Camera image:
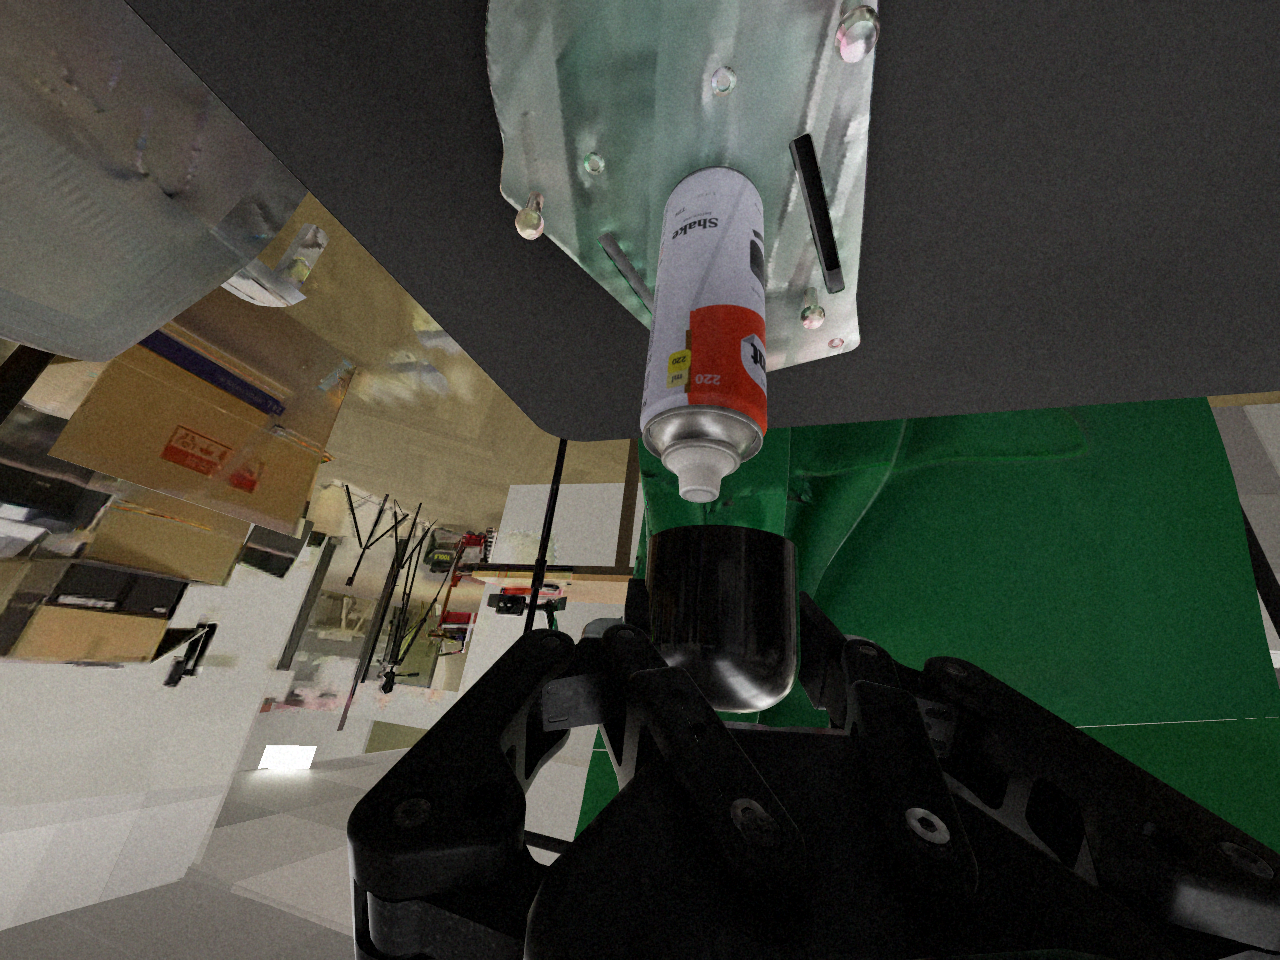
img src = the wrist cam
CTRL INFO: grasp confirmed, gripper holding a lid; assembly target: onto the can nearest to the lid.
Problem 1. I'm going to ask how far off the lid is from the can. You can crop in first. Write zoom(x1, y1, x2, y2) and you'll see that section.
zoom(590, 430, 860, 700)
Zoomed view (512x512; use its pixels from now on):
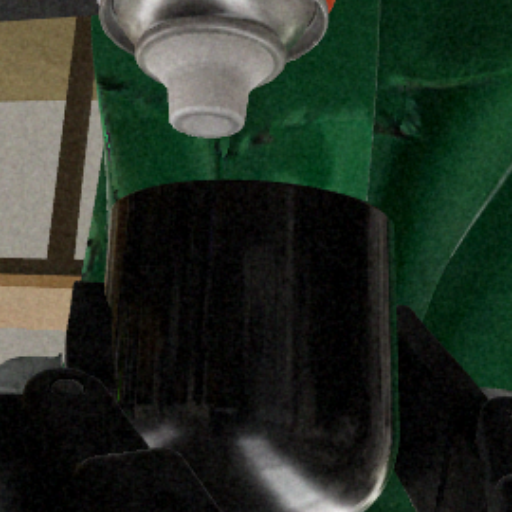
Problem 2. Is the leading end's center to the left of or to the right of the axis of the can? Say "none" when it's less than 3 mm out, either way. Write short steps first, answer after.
Leading end at [247, 224], can at [206, 125]
Gap along the axis ≈ 21.5 mm
Pushed straight on, it lands at [250, 121]
Its miss has a component of 44.0 px to the right
Scale that way ≈ 4.92 px/mm
Offset = 44.0 / 4.92 = 8.9 mm
Answer: right
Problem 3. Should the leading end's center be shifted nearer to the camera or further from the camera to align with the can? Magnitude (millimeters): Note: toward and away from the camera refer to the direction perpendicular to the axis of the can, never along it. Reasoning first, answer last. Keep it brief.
Leading end at [247, 224], can at [206, 125]
Gap along the axis ≈ 21.5 mm
Pushed straight on, it lands at [250, 121]
Its miss has a component of 5.4 px nearer to the camera
Scale that way ≈ 1.86 px/mm
Offset = 5.4 / 1.86 = 2.9 mm
Answer: further, 2.9 mm
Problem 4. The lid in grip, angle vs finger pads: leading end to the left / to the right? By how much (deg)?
right, 2 degrees
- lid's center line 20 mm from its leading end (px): [244, 330]
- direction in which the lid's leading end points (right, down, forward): [0.10, -0.91, 0.41]
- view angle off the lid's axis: 74 degrees
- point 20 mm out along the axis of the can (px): [201, 218]
